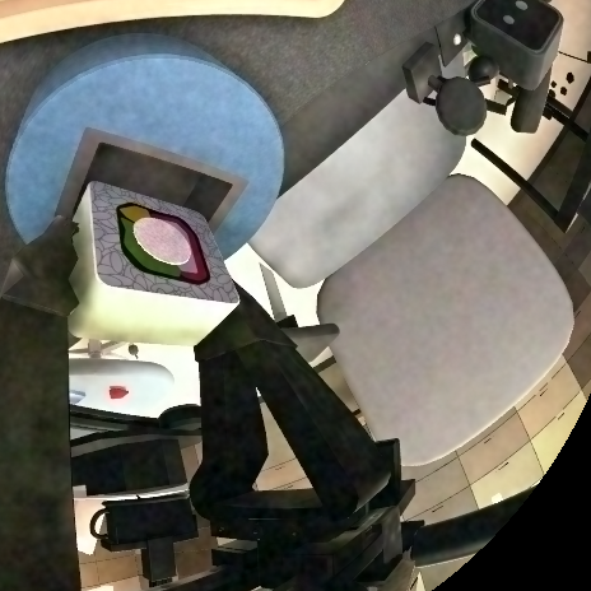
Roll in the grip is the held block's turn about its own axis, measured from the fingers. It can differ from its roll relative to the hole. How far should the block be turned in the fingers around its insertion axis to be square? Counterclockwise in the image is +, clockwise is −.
-5°

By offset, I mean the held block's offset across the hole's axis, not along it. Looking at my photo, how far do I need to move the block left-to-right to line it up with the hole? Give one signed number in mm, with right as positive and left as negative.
+7.0 mm

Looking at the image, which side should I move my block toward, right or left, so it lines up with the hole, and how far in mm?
Right, 7.0 mm

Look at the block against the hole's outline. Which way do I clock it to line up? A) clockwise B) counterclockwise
B

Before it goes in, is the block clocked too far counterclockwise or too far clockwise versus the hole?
clockwise

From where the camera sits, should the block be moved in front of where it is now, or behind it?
in front
